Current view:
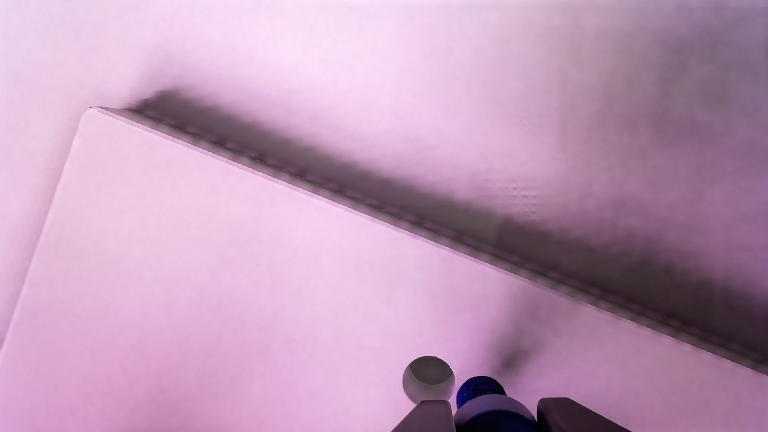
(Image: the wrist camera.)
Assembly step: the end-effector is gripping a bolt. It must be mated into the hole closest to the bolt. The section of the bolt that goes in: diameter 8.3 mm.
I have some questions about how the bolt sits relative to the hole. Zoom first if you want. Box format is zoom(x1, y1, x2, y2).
zoom(320, 152, 600, 432)
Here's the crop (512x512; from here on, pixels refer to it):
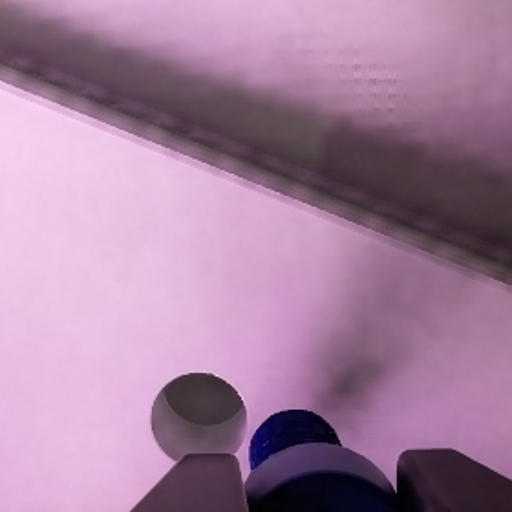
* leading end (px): [294, 453]
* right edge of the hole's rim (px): [247, 424]
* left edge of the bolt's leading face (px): [247, 450]
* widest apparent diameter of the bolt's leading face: 94 px
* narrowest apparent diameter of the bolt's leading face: 91 px
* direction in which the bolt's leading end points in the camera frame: [0.05, -0.03, 1.00]
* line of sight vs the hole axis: 16°
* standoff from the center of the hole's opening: 6.7 mm
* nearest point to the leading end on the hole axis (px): [195, 441]
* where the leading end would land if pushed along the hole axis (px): [293, 431]
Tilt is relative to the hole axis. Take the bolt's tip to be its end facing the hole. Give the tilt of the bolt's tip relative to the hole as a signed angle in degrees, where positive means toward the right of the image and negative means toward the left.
-3°
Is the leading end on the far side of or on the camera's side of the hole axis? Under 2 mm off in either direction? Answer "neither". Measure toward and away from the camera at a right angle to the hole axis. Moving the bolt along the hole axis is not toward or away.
neither
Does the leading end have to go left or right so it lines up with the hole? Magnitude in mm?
8.9 mm left
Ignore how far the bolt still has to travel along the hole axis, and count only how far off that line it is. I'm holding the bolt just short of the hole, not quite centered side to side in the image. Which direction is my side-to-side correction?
Leftward.
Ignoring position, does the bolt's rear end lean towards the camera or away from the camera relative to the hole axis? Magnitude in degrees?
2° towards
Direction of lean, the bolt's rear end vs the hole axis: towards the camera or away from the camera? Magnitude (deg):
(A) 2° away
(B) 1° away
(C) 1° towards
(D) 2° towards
D
